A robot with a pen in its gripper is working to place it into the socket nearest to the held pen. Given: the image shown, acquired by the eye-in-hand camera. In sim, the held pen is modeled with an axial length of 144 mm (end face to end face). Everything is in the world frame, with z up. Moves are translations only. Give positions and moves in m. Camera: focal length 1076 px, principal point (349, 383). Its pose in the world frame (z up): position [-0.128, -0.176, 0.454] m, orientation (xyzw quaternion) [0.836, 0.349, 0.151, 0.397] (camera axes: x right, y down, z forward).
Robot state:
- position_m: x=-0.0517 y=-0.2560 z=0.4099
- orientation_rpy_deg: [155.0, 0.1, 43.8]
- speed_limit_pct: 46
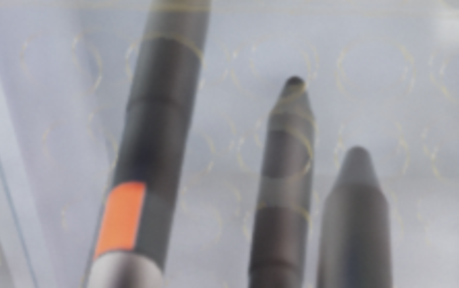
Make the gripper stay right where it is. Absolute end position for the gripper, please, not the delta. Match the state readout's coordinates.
x=-0.0517 y=-0.2560 z=0.4099
